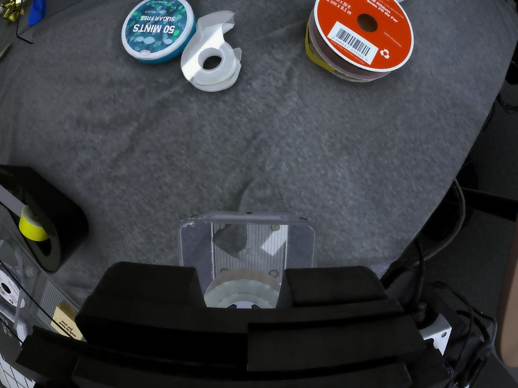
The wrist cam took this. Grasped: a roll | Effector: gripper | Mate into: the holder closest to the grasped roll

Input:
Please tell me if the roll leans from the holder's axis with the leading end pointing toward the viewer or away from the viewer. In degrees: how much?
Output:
Away, 3°

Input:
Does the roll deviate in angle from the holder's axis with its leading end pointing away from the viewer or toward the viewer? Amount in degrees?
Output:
Away, 3°

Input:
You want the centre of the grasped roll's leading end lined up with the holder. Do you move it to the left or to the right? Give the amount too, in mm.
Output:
Right, 0.2 mm

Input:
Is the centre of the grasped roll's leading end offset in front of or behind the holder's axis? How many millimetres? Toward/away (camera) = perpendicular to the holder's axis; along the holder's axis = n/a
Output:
Behind, 0.5 mm
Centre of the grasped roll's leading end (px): (245, 304)
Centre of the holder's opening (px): (246, 285)
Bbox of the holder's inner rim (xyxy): [179, 222, 316, 334]
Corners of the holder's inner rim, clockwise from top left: (179, 222), (316, 224), (304, 334), (189, 331)
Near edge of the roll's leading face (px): (247, 267)
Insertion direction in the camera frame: [-0.01, -0.15, 0.99]
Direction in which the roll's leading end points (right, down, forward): [-0.01, -0.10, 0.99]
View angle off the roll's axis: 30°
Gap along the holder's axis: 24.7 mm
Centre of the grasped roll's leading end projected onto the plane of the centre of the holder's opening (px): (246, 286)
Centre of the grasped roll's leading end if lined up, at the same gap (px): (245, 303)
